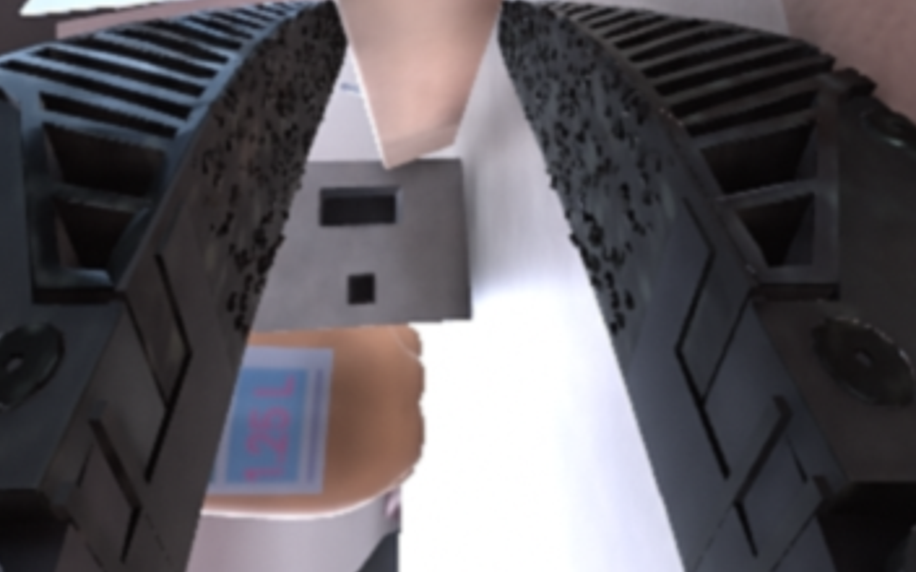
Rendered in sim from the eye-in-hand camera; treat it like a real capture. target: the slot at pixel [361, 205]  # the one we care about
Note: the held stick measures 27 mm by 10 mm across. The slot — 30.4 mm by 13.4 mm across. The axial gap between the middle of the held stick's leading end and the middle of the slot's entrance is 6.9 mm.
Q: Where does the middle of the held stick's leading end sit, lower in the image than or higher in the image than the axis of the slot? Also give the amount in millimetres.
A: 21.4 mm higher
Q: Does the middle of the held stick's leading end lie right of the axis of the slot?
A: yes
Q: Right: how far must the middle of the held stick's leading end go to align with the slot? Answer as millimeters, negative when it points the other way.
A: -19.3
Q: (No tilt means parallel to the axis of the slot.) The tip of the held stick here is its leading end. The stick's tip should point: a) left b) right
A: a
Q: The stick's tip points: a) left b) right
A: b
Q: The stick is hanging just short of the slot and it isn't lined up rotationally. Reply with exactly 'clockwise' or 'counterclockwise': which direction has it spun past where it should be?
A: counterclockwise
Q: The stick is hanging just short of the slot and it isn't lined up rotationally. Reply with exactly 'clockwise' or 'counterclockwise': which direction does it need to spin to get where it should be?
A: clockwise
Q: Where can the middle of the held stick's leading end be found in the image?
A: [415, 144]
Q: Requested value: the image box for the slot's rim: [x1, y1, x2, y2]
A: [318, 185, 403, 226]
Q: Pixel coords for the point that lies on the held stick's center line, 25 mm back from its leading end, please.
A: [416, 130]
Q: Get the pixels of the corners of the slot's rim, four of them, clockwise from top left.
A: [319, 188], [401, 185], [403, 223], [318, 226]
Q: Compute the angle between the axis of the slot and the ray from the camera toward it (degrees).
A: 5.6
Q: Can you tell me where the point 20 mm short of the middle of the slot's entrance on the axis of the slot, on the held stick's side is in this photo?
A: [362, 199]
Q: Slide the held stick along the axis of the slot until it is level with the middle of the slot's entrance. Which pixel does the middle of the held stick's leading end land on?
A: [413, 147]
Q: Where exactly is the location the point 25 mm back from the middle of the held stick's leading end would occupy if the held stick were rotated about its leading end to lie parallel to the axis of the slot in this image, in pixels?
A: [423, 129]
